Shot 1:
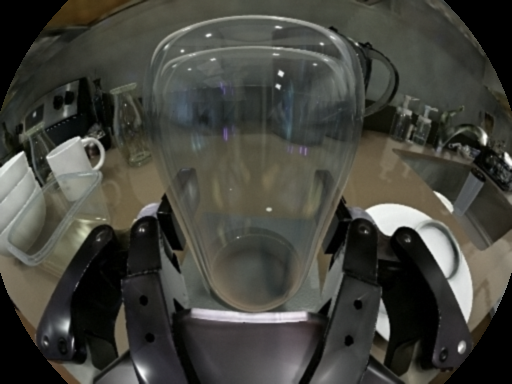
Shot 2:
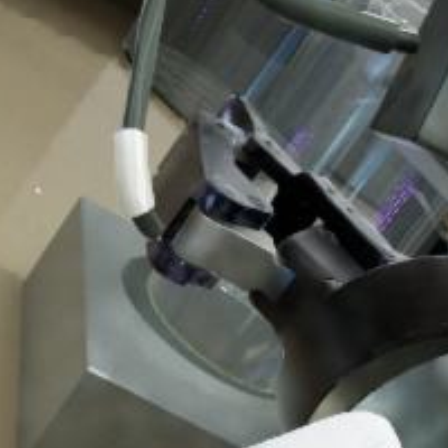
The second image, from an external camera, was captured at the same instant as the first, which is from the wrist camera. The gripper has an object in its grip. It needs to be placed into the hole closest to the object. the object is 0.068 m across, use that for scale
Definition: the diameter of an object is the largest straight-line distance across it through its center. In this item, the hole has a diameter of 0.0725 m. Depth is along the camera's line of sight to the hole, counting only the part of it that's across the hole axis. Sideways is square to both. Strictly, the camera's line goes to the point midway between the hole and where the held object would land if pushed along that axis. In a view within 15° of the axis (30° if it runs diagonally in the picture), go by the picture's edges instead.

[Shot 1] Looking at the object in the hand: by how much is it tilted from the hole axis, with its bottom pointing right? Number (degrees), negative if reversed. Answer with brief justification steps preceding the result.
Bottom at [255, 268]
50 mm back along its center line: [254, 220]
If it were straight, that would be at [256, 220]
The difference has a component of 1.3 px left
At about 2.07 px/mm, that's 1.3 / 2.07 = 0.6 mm
Its upper end leans asin(0.6 / 50) = 1° that way, so its bottom points right
Answer: +1

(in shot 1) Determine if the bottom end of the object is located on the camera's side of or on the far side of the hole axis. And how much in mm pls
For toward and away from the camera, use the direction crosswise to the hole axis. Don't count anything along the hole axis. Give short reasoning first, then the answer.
Shot 1: bottom at [255, 268], hole at [250, 264]
Shot 2: bottom at [226, 331], hole at [212, 325]
Let g be the gap along the axis, d the offset away from shot 1's camera, and s the offset to the right in shot 1
s ≈ 3.1 mm
In shot 1 it looks -2.9 mm out along the axis: 0.49 g + 0.87 d - 0.02 s = -2.9
In shot 2 it looks 1.2 mm out along the axis: 0.93 g + 0.33 d + 0.17 s = 1.2
Solving: g = 2.4 mm, d = -4.6 mm
Answer: 4.6 mm to the camera's side
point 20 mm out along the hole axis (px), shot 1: [250, 249]
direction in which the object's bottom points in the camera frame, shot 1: [0.00, 0.78, 0.63]
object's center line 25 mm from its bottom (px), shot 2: [268, 274]
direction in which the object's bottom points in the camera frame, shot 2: [-0.50, 0.76, 0.41]
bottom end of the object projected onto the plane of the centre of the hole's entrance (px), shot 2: [222, 336]
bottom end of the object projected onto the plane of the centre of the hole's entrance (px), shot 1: [255, 270]
